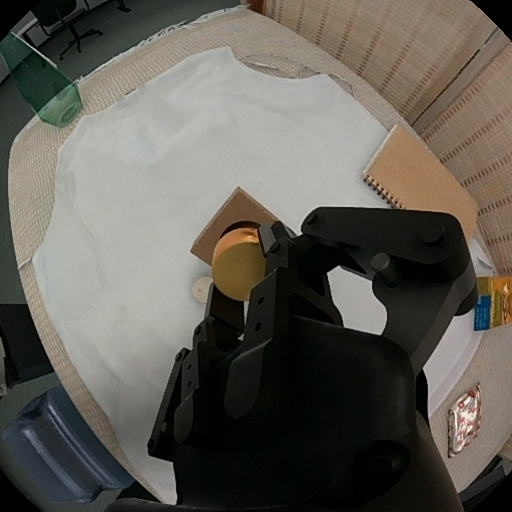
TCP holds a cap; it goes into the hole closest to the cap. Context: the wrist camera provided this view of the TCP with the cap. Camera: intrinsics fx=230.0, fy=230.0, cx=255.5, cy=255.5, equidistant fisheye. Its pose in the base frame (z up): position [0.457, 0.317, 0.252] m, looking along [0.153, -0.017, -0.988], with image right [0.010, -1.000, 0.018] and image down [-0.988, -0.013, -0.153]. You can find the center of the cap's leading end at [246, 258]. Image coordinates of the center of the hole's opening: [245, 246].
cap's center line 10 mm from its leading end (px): [246, 266]
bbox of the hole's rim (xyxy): [218, 220, 271, 269]
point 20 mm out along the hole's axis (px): [246, 257]
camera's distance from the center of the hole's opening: 17.8 cm
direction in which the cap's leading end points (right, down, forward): [-0.09, -0.44, 0.89]
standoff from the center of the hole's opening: 35 mm
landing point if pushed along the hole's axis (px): [243, 237]
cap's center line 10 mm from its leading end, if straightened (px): [246, 266]
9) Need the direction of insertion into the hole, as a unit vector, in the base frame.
[0.57, 0.08, -0.82]
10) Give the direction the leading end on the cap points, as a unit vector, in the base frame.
[0.57, 0.08, -0.82]
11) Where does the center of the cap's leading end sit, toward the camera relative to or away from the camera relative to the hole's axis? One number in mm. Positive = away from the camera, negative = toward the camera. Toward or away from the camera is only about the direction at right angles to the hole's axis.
-7
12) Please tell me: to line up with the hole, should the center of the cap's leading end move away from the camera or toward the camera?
away
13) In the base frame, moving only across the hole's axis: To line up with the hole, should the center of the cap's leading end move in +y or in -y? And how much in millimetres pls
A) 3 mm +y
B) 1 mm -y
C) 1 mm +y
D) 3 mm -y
B
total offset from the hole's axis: 7 mm
